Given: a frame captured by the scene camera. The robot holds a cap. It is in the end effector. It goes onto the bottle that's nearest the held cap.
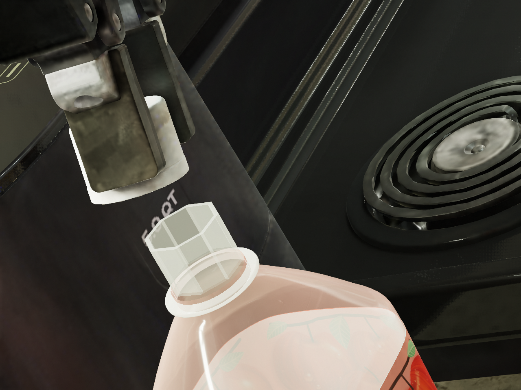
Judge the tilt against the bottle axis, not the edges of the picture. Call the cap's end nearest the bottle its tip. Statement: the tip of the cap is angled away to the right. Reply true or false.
false
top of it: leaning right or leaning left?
right
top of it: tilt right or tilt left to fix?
left
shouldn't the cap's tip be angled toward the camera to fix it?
no
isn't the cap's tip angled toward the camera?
yes
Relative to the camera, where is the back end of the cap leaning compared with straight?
Away from the camera
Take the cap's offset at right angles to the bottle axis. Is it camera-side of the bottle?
Yes.
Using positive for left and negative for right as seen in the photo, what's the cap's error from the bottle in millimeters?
+4 mm
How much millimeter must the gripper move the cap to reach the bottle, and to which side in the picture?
4 mm to the right
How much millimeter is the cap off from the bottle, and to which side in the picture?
4 mm to the left
